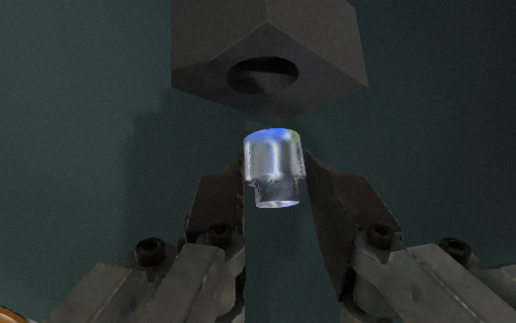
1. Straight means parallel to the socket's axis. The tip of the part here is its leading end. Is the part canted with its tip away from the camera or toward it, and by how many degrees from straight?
Tip away from the camera, 3°
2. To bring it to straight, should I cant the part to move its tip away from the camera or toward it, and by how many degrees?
Tip toward the camera, 3°
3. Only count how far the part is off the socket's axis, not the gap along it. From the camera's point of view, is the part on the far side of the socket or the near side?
The far side
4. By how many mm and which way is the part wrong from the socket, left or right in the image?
1.4 mm right
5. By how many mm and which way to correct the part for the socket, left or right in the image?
1.4 mm left
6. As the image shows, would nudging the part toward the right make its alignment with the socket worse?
Yes
